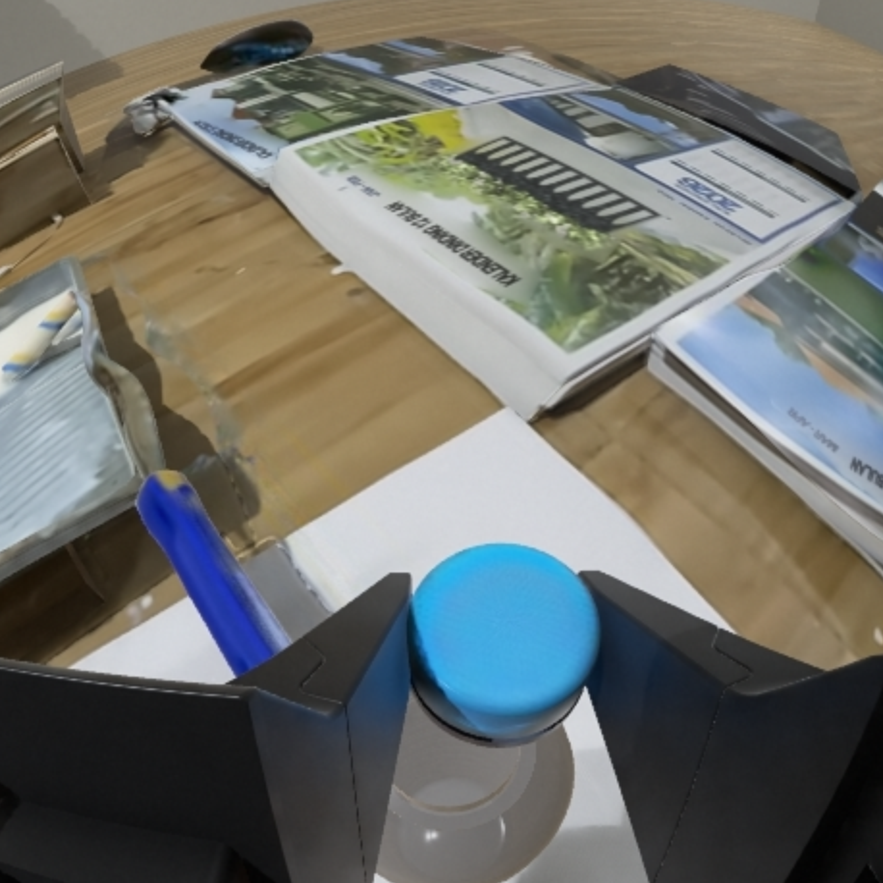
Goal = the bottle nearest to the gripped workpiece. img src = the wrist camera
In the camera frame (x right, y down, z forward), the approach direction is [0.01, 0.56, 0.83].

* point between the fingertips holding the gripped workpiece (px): (483, 599)
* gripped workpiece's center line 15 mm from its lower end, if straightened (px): (506, 633)

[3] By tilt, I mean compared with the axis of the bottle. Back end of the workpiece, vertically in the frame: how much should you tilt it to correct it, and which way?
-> 7°, down

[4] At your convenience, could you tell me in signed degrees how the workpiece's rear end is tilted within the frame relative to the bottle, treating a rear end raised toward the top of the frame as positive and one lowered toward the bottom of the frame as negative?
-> +7°
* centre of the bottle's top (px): (448, 735)

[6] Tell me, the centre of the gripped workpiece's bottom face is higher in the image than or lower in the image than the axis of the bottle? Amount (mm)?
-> higher, 12.1 mm

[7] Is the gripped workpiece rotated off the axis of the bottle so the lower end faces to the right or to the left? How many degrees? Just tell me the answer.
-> left, 1°
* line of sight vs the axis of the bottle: 11°
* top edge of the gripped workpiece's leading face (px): (490, 586)
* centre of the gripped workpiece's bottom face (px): (496, 662)
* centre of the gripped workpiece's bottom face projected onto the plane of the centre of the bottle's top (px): (493, 670)

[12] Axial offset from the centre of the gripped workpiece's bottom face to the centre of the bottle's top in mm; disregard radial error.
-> Unclear from nearly end-on: about 1 to 13 mm. A look from the side would help.

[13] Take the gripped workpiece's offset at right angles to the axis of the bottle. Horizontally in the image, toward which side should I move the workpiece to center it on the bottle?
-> The left.

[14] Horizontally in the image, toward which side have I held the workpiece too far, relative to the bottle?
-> The right.
